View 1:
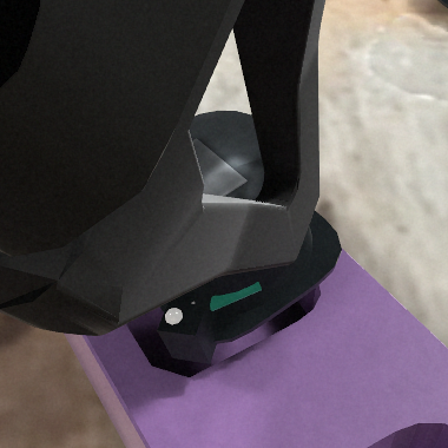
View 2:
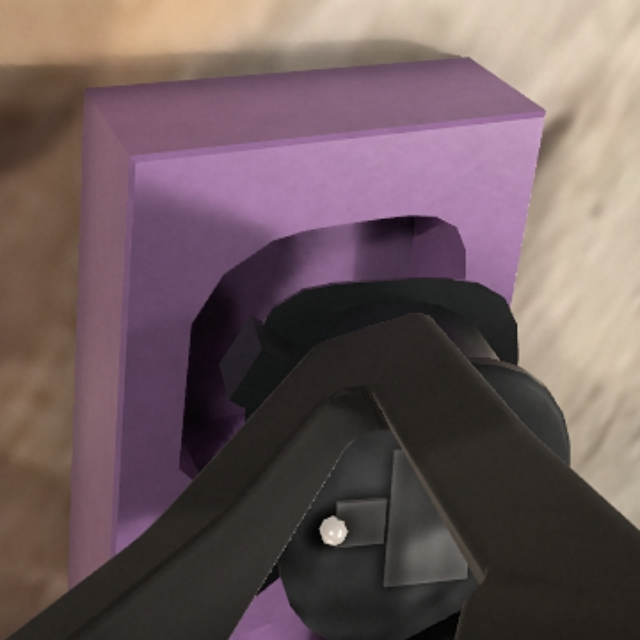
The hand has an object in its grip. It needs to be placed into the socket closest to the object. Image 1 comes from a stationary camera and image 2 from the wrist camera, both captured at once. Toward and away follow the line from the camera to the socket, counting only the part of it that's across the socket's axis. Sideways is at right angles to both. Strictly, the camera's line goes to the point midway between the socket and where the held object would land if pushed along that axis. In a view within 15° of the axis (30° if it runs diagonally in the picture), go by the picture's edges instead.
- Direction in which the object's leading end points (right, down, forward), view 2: [-0.23, -0.23, 0.95]
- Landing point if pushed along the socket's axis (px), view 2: [338, 374]

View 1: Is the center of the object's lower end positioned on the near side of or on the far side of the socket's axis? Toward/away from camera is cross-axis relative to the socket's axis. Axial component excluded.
Near side

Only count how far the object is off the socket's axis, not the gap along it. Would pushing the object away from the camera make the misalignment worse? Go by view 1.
No
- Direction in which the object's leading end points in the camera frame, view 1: [0.35, 0.70, 0.63]
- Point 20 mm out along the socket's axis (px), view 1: [203, 204]
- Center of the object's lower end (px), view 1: [223, 257]

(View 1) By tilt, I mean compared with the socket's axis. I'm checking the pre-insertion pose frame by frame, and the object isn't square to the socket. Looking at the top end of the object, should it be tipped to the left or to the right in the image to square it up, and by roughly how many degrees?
To the right, about 16°

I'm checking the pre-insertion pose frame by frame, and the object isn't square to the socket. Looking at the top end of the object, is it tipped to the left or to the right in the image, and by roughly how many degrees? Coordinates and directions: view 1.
To the left, about 16°
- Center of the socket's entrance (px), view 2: [329, 351]
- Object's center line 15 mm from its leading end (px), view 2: [399, 482]
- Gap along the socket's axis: 7.9 mm
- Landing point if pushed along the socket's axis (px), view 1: [222, 284]
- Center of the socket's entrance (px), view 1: [205, 275]
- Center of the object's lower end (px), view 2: [366, 411]

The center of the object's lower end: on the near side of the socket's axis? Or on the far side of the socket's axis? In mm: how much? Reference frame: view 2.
4.1 mm to the far side

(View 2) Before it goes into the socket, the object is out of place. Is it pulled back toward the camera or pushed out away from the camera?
Pushed out
